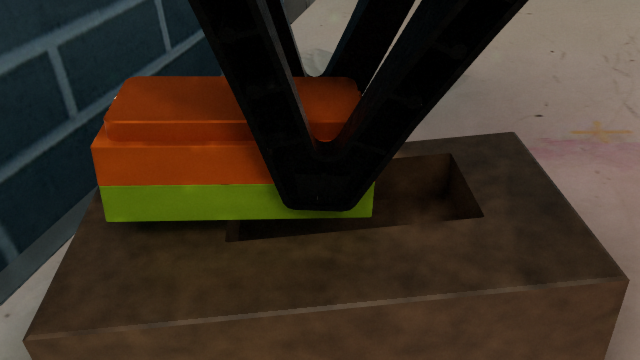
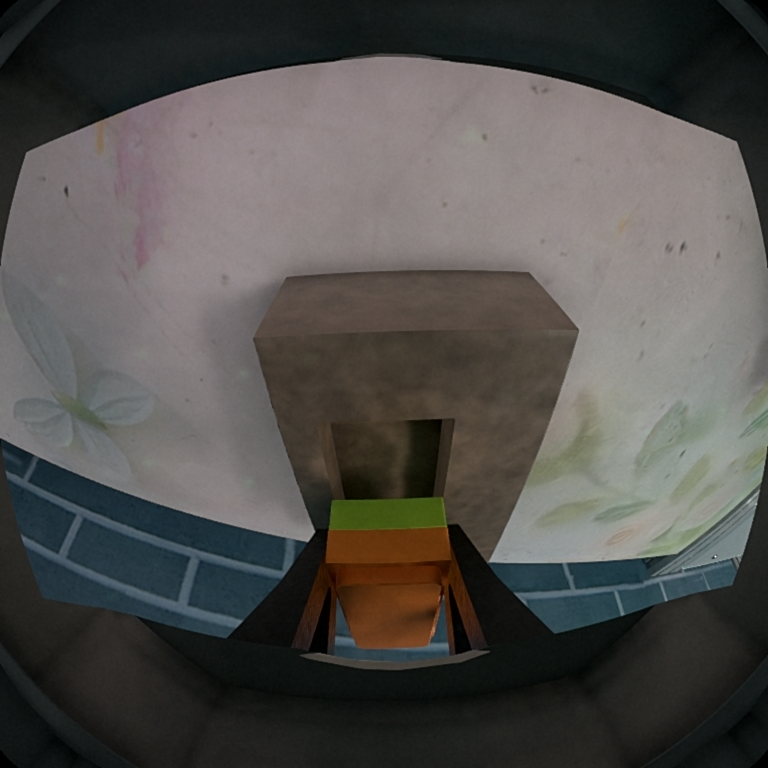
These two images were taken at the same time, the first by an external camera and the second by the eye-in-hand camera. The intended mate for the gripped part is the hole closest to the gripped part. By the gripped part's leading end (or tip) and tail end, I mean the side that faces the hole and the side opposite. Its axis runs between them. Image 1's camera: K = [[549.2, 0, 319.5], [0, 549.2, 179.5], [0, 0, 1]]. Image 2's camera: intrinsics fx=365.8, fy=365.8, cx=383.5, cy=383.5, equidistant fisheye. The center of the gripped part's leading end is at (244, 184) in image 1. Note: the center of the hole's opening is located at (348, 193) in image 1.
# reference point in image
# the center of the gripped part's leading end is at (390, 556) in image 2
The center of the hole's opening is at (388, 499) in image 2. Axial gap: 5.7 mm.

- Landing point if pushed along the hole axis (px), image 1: (247, 202)
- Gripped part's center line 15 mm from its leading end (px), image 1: (241, 133)
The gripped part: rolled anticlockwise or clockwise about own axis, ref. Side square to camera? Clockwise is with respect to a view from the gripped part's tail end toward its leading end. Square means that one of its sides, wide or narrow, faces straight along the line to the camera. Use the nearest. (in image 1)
Clockwise
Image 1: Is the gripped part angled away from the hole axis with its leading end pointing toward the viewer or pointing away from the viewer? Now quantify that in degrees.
0 deg
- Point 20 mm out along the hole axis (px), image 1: (345, 127)
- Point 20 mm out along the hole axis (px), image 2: (390, 563)
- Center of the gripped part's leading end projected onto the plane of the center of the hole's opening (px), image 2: (389, 541)
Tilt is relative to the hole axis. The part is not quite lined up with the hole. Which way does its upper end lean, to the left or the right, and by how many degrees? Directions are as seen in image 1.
To the right, 6°
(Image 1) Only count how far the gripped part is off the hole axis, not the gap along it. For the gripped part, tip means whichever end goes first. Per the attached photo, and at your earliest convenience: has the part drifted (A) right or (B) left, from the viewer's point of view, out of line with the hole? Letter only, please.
B
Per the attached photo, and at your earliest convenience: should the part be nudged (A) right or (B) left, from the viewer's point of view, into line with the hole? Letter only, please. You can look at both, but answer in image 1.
A
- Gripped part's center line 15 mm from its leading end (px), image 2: (390, 595)
